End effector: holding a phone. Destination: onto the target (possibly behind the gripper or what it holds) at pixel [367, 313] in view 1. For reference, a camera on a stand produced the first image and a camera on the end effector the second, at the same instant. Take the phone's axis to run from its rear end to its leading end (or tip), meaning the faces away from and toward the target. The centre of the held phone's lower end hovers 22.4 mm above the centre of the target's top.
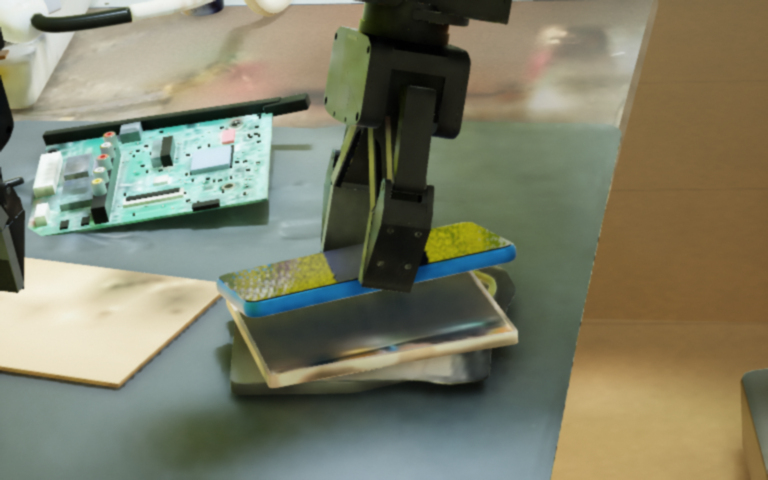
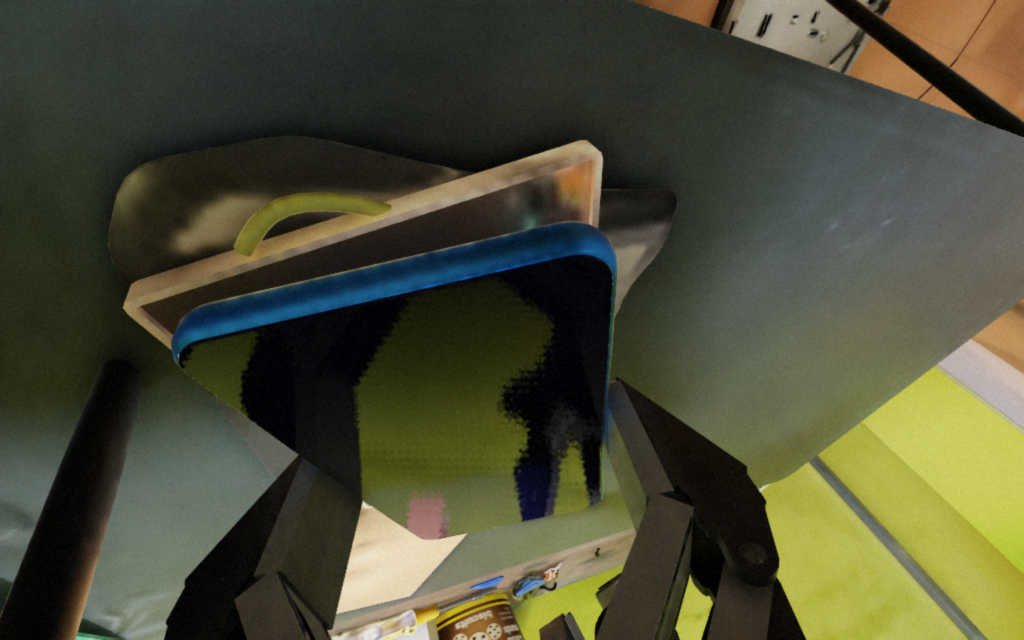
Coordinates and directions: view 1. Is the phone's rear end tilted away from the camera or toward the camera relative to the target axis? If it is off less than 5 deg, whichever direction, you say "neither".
away

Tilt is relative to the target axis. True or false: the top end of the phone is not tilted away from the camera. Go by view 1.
False

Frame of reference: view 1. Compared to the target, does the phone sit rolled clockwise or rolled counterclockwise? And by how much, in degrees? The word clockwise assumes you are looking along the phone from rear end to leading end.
counterclockwise, 1.1 deg
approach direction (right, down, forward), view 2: [-0.34, -0.68, 0.65]
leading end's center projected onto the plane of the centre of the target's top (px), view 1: (368, 315)

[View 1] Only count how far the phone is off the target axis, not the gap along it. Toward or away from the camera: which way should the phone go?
Away from the camera
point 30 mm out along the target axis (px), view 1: (363, 262)
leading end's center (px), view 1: (365, 276)
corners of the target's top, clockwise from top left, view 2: (133, 303), (592, 155), (590, 413), (368, 503)
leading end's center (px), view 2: (471, 433)
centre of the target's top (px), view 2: (448, 379)
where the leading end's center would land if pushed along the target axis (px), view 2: (453, 377)
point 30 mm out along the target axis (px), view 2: (474, 458)
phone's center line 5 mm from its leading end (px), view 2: (473, 449)

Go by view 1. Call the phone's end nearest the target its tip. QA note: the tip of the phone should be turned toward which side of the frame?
Left

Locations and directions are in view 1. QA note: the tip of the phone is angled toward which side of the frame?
Right
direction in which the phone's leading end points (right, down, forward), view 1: [0.16, 0.96, 0.22]

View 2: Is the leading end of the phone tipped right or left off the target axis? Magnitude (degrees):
right, 11.8 deg

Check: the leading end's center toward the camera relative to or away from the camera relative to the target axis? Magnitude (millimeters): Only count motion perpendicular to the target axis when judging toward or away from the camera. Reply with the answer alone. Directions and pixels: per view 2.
toward, 0.3 mm
